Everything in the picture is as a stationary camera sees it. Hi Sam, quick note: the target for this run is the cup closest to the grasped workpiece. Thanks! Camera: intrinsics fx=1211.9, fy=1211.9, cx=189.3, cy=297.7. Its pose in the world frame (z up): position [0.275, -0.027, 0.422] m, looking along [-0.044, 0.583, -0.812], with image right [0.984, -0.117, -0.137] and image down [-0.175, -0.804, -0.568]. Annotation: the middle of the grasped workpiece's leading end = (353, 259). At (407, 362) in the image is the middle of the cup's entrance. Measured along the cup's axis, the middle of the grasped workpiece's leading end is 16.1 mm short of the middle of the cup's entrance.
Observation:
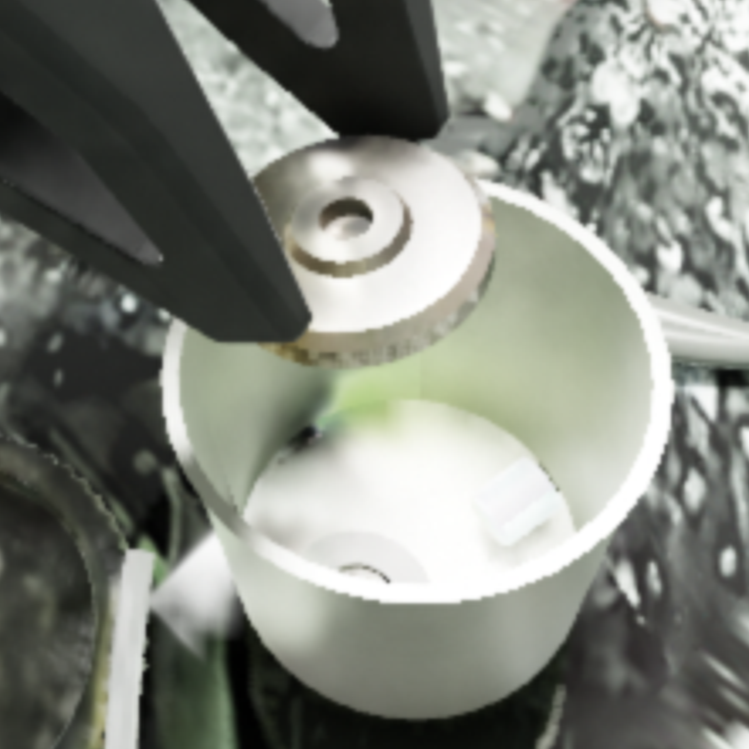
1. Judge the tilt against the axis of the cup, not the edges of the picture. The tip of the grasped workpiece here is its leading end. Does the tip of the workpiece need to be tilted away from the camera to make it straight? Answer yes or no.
yes
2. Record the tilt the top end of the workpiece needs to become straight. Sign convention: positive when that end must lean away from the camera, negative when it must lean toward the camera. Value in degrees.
-3°
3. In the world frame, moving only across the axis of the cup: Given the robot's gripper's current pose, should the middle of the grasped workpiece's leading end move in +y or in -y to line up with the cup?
-y
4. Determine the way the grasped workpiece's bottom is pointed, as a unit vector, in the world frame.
[0.07, -0.07, -1.00]
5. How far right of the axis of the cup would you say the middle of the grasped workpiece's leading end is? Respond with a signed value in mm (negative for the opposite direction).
-6.0
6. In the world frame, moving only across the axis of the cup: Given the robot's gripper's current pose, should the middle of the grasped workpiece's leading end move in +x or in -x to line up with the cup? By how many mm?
+x, 5.2 mm
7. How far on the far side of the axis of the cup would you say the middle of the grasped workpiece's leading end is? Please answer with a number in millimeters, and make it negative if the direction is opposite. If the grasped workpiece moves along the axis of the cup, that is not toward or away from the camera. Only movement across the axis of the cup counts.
+3.7
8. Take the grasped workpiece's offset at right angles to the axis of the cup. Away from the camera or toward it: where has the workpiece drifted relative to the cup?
Away from it
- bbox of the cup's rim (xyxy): [178, 184, 653, 584]
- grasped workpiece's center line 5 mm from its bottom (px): (348, 230)
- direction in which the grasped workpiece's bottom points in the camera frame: [0.21, 0.61, 0.76]
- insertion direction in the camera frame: [0.14, 0.57, 0.81]
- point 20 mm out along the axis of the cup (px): (409, 264)
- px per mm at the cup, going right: 8.4
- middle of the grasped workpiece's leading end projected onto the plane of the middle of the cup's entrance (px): (356, 337)
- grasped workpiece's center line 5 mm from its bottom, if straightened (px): (352, 232)
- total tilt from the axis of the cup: 6°
